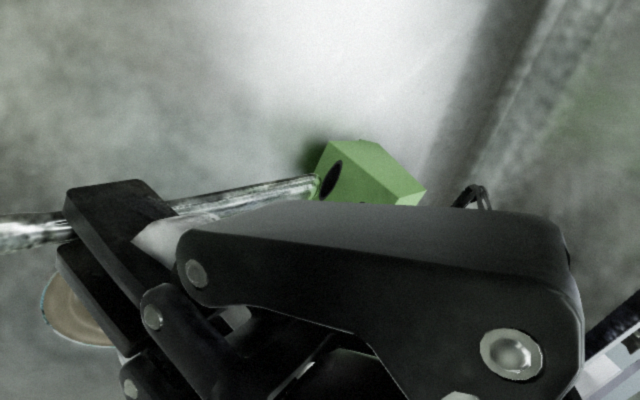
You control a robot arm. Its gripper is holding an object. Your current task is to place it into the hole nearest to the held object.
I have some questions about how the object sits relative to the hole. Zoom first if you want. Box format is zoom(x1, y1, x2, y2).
zoom(210, 100, 400, 290)
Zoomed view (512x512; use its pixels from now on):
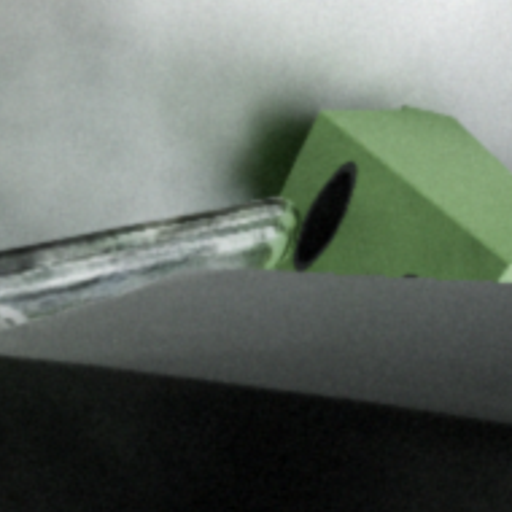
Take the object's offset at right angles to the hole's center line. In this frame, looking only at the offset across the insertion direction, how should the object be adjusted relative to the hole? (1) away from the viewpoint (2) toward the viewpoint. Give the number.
1
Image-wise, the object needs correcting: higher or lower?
Higher
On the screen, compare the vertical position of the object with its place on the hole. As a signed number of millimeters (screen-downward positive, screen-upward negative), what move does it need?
-4 mm
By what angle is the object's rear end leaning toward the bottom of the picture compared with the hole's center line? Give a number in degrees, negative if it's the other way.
-1
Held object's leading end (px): (291, 244)
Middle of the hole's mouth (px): (324, 218)
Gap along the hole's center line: 16 mm
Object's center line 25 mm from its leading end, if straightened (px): (197, 261)
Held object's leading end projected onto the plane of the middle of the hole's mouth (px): (342, 234)
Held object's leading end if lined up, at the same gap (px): (271, 226)
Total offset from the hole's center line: 6 mm
